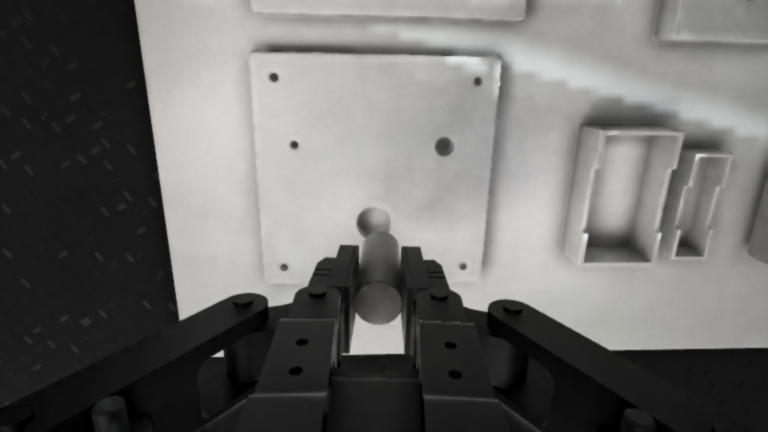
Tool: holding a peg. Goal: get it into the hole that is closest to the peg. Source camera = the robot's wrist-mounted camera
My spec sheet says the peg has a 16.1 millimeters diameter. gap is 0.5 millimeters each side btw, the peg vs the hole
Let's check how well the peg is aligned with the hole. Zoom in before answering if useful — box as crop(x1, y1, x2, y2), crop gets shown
crop(310, 170, 450, 310)
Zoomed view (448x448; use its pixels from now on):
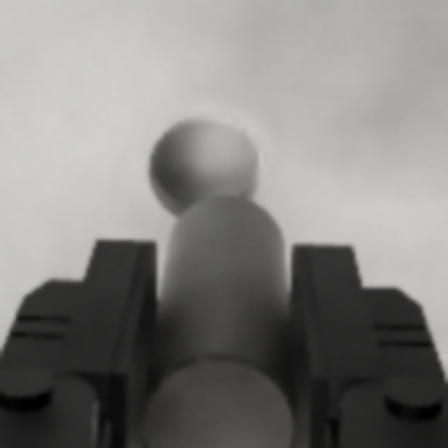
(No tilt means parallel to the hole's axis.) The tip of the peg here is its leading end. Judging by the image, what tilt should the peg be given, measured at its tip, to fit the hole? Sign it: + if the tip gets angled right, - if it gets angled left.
-3°
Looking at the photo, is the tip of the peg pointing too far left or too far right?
It's pointing too far right.
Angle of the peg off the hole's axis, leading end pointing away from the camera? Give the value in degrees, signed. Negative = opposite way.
1
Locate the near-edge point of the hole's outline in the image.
(199, 116)
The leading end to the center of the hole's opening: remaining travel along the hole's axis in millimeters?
25.5 mm
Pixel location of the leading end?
(225, 250)
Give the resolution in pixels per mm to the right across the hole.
6.6
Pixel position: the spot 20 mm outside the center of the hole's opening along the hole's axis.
(210, 216)
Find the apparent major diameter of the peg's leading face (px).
119 px
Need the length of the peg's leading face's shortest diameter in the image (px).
110 px
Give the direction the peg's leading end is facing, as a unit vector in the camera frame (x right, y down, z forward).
[0.01, -0.29, 0.96]
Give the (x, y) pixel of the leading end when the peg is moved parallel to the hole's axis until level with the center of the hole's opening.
(218, 188)
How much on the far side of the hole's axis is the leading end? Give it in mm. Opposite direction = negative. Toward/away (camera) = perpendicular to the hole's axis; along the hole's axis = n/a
3.1
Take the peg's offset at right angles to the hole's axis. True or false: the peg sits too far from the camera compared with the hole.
True
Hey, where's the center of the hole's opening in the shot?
(206, 170)
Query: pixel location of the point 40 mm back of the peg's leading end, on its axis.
(220, 385)
